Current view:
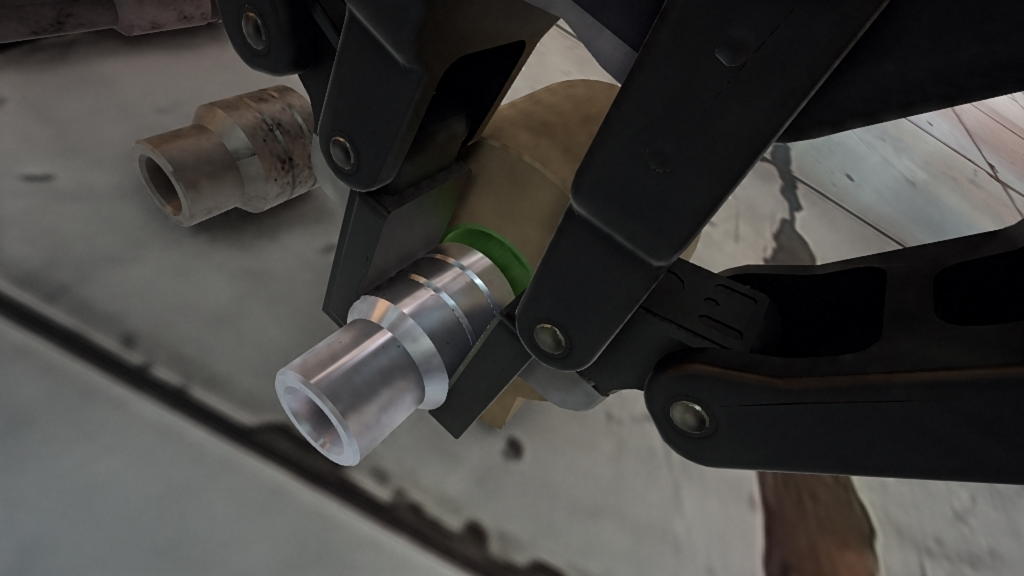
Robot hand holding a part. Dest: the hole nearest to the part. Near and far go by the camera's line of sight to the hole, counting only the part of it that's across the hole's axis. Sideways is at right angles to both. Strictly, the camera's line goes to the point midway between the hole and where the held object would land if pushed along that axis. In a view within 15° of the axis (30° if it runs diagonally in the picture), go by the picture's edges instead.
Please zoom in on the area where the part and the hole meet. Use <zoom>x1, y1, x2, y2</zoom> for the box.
<zoom>250, 130, 620, 500</zoom>
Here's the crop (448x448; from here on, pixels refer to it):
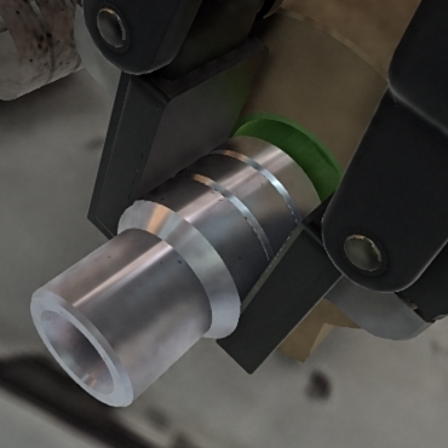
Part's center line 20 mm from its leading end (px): (191, 260)
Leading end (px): (268, 198)
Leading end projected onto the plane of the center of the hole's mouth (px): (276, 191)
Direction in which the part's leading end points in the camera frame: [0.56, -0.49, 0.67]
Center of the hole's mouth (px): (285, 187)
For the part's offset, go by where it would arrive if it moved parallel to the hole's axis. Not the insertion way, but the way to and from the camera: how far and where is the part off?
2.8 mm too far from the camera
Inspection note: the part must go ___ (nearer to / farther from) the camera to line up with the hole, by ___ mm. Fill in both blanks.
Nearer to, 2.8 mm
